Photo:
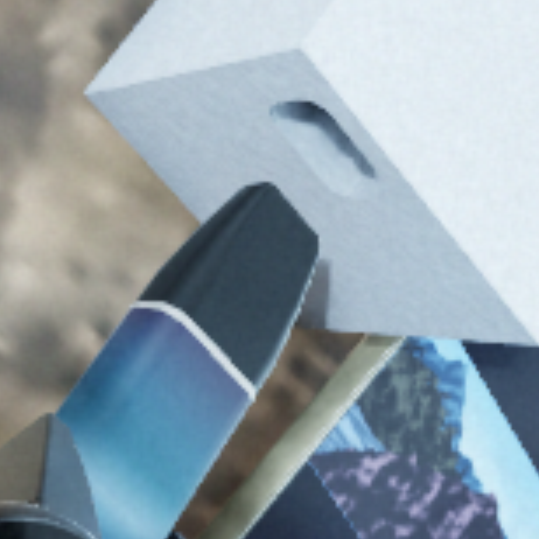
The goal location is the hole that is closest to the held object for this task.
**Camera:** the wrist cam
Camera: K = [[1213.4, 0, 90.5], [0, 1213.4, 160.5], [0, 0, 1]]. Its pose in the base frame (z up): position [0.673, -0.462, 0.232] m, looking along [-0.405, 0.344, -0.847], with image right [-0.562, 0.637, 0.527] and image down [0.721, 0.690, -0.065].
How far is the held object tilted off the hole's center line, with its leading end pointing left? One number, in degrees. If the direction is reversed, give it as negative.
-0.1
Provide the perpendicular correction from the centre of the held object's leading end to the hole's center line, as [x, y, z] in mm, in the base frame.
[0.0, 1.2, -2.1]
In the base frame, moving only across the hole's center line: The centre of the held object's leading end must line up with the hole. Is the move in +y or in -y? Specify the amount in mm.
+y, 1.2 mm
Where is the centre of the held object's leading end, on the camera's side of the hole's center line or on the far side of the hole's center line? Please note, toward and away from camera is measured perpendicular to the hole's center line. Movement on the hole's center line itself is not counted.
Camera's side
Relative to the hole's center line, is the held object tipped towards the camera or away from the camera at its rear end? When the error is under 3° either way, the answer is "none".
none
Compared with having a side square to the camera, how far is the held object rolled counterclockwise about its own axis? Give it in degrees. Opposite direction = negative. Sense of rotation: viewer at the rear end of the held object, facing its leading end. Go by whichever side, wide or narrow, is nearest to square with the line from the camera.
-31.2
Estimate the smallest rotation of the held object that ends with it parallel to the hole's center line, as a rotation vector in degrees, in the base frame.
[0, 1, 1]
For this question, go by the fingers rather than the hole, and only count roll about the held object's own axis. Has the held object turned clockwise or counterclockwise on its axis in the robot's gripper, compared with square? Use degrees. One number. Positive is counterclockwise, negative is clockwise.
-0.8
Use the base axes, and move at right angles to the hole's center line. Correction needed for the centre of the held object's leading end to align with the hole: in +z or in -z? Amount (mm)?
-z, 2.1 mm
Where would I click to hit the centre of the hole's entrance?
(327, 150)
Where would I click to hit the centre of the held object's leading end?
(287, 211)
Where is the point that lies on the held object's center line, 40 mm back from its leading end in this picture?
(143, 425)
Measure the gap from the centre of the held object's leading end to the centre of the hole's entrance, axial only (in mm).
14.2 mm
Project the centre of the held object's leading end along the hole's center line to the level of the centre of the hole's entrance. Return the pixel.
(332, 144)
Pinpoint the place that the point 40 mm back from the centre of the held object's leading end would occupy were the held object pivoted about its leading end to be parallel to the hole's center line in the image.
(142, 426)
